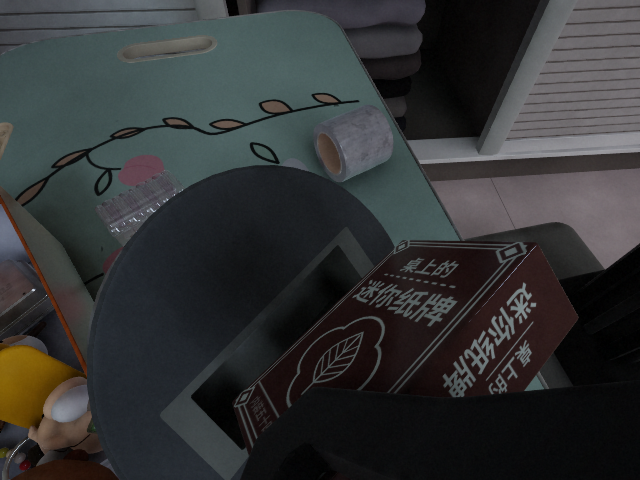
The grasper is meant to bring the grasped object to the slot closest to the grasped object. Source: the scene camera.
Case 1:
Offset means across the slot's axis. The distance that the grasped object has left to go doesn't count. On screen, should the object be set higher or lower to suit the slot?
lower
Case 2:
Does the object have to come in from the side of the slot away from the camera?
Yes
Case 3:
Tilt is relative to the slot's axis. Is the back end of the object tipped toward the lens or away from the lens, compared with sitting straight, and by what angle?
Toward the lens, 9°
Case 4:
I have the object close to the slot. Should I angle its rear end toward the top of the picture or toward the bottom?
Top
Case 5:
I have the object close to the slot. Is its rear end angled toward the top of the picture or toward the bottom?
Bottom
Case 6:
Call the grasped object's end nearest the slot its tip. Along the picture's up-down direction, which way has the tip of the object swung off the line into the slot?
Upward
